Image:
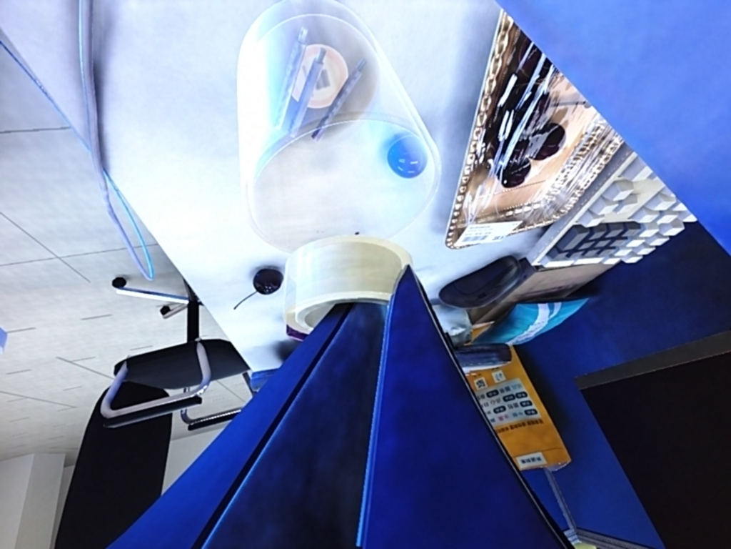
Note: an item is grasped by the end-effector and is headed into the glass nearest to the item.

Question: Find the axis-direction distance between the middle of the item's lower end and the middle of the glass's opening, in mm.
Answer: 34
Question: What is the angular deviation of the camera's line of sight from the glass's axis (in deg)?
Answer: 50
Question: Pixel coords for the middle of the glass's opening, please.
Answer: (347, 203)
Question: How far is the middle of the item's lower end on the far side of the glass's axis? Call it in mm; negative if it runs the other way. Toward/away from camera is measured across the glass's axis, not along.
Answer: -9
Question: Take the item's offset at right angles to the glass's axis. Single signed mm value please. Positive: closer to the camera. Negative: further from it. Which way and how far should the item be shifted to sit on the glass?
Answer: -9
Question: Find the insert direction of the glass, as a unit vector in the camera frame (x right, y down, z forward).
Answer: [-0.24, -0.86, 0.46]
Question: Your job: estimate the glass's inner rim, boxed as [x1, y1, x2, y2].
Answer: [251, 121, 435, 254]
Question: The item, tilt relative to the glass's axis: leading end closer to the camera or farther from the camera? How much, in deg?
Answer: 1° closer
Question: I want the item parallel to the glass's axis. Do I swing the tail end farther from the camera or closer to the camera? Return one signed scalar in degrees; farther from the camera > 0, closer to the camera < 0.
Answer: -1
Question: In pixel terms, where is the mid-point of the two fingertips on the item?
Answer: (392, 274)
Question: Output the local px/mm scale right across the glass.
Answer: 2.5
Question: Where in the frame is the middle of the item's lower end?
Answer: (350, 269)
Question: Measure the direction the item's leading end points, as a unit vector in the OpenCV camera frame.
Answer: [-0.06, -0.90, 0.44]
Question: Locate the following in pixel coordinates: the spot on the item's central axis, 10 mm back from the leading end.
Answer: (351, 297)
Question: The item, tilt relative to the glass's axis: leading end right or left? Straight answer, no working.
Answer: Right
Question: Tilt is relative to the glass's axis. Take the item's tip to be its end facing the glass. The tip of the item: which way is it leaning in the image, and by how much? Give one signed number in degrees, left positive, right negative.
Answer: -11°
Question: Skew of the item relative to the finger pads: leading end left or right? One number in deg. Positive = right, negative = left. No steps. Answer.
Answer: 0
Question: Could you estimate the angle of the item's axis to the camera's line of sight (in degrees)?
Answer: 63
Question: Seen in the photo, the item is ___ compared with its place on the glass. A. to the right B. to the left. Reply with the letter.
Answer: B
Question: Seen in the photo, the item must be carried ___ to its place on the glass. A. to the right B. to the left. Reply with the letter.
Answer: A
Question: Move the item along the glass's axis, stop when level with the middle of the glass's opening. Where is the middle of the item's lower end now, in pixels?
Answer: (329, 192)
